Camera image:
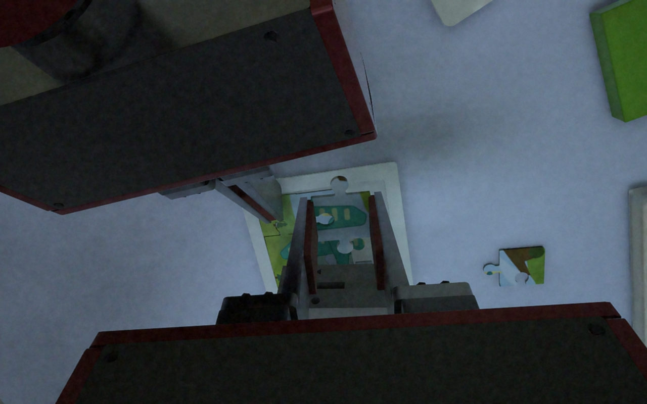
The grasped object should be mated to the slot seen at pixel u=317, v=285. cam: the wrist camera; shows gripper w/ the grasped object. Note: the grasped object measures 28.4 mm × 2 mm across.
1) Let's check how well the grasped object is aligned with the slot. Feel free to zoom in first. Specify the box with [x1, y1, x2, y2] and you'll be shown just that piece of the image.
[250, 80, 480, 310]
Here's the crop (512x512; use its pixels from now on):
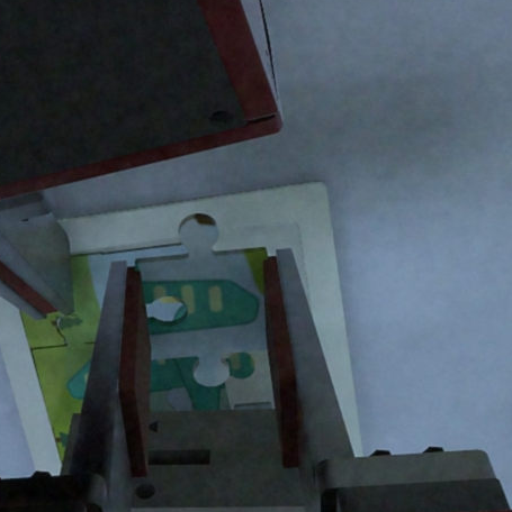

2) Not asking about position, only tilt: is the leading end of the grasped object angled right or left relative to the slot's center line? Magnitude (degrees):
1 deg left

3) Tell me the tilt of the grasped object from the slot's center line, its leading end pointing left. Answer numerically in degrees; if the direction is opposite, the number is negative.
1

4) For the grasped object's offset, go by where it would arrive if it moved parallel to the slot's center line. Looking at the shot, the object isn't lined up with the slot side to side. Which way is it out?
Right

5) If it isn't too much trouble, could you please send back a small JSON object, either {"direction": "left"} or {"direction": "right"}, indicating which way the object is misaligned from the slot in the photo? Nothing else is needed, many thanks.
{"direction": "right"}

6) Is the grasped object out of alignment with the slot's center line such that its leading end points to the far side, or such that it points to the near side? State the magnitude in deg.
1 deg to the far side

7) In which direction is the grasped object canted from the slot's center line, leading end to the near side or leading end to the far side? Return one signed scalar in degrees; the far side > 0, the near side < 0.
1

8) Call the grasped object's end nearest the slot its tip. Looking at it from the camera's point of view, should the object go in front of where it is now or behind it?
behind

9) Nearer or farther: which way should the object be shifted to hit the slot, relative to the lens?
Farther

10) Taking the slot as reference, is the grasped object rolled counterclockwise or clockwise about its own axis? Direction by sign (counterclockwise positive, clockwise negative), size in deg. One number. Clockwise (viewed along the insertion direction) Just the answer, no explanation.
6

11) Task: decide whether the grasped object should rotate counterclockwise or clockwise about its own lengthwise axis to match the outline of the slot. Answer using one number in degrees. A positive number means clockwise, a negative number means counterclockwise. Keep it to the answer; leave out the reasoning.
6

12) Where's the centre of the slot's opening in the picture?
(149, 457)

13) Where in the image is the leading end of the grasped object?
(212, 383)

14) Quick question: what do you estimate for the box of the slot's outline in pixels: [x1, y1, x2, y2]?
[87, 449, 210, 466]

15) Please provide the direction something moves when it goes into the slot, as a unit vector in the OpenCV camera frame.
[0.12, 0.78, 0.61]

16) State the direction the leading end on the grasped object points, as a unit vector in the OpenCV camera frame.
[0.10, 0.78, 0.62]

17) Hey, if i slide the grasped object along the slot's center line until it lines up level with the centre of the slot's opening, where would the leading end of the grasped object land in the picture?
(221, 456)
